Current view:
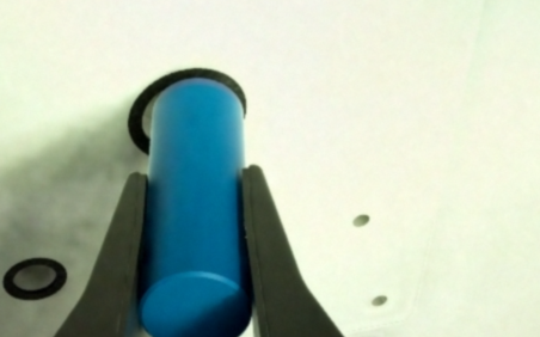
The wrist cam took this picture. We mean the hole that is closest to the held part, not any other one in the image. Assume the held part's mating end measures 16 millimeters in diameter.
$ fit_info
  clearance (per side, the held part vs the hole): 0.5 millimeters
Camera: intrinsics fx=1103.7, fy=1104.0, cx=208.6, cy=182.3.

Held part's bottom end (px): (197, 114)
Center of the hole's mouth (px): (187, 116)
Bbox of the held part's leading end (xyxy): [152, 76, 243, 150]
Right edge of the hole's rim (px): (232, 101)
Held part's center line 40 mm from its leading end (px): (197, 271)
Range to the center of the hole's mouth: 20.3 cm
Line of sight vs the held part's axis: 35 degrees
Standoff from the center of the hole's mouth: 6.7 mm
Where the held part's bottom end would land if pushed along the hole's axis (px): (189, 90)
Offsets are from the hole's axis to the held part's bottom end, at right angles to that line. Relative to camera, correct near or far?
Far
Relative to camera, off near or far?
Near
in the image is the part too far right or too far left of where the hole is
too far right
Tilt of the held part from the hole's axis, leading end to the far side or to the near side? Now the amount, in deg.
Far side, 9 degrees
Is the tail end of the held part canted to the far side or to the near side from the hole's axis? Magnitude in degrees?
Near side, 9 degrees
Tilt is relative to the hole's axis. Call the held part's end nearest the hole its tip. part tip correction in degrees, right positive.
-11
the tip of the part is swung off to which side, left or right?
right
